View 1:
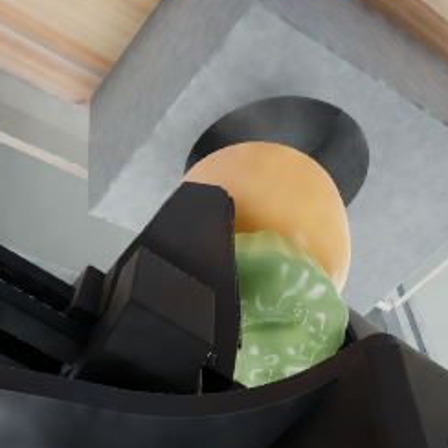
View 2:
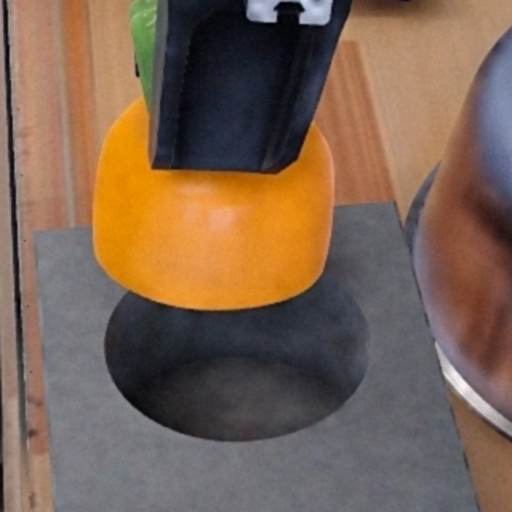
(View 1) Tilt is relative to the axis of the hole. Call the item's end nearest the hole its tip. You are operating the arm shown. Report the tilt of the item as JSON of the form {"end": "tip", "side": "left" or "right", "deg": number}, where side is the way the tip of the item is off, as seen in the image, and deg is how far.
{"end": "tip", "side": "right", "deg": 4.9}

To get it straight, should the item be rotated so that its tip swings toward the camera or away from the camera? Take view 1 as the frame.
Toward the camera

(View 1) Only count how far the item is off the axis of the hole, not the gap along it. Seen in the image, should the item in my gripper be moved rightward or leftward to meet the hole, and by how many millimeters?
Rightward, 7 mm

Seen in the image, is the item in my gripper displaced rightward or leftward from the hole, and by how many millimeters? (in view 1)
Leftward, 7 mm

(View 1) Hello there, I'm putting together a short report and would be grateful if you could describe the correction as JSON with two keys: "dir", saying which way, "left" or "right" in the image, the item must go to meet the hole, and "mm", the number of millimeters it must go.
{"dir": "right", "mm": 7}

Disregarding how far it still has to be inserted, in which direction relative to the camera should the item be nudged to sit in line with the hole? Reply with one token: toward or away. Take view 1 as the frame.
away

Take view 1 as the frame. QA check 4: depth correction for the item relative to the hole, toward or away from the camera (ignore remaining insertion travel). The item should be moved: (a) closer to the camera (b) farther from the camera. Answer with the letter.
b
